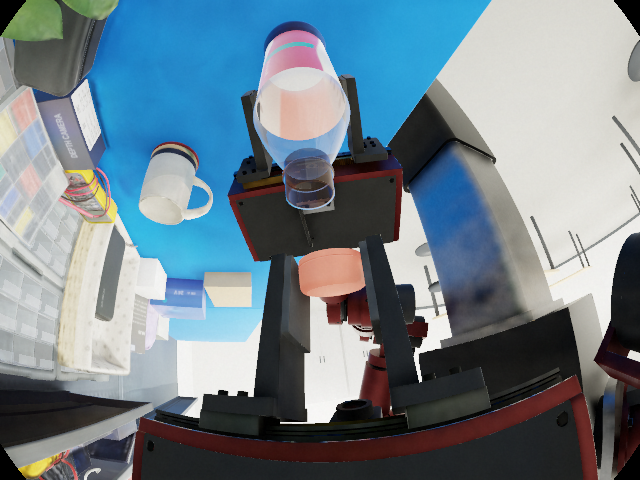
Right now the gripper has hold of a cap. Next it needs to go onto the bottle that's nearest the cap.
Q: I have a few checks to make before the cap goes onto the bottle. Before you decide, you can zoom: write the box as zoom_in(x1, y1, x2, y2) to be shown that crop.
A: zoom_in(240, 160, 410, 330)
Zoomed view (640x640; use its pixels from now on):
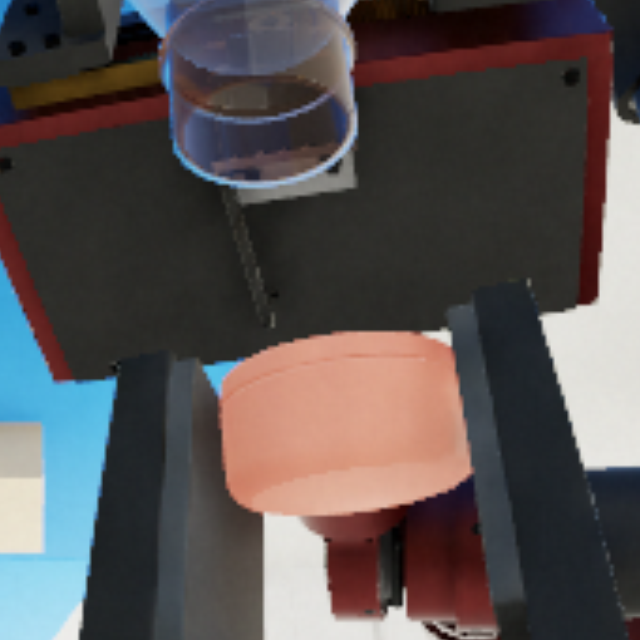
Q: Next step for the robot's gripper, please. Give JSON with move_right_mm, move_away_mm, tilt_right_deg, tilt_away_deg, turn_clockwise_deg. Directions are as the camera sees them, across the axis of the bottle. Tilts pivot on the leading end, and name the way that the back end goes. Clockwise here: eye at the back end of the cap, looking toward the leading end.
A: {"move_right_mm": -5.4, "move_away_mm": -4.3, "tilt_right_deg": 1, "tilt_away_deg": -4, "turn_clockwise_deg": 0}
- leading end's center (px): [340, 374]
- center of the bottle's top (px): [265, 134]
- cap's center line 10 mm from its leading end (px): [350, 452]
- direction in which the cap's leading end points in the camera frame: [-0.11, -0.91, 0.40]
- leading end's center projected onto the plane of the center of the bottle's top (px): [306, 147]
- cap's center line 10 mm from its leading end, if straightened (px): [350, 450]
